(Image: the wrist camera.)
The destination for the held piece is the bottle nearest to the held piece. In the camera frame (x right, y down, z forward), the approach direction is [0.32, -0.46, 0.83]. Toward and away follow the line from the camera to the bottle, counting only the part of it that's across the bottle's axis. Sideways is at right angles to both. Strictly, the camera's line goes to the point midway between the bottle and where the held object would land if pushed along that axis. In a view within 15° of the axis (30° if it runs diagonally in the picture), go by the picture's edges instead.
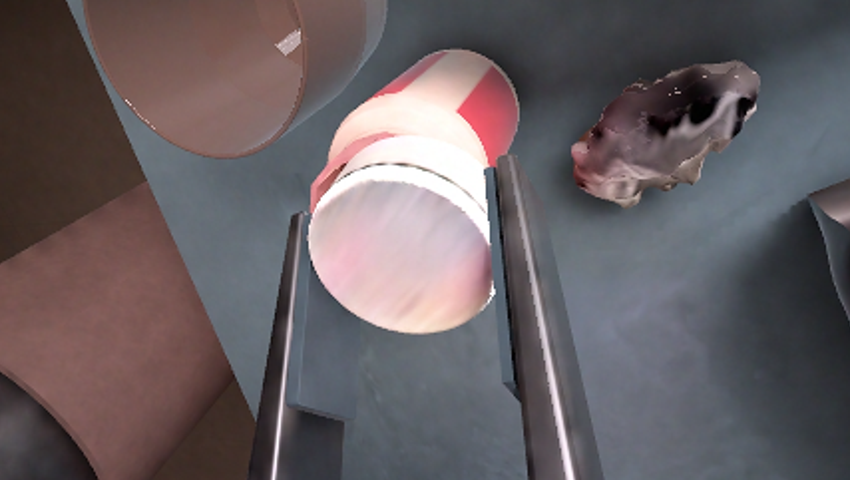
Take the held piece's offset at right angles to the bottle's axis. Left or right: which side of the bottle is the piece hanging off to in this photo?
right
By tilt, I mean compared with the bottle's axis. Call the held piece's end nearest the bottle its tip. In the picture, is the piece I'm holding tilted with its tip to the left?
Yes
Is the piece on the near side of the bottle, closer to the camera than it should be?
Yes
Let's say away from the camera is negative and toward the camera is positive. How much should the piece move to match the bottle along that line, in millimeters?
-11.2 mm
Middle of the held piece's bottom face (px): [419, 214]
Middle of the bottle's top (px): [372, 219]
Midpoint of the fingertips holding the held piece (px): [414, 211]
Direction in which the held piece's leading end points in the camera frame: [0.23, -0.52, 0.82]
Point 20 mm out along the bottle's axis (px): [339, 261]
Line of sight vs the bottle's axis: 36°
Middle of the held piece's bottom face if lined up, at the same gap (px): [368, 224]
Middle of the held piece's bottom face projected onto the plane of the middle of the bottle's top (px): [422, 208]
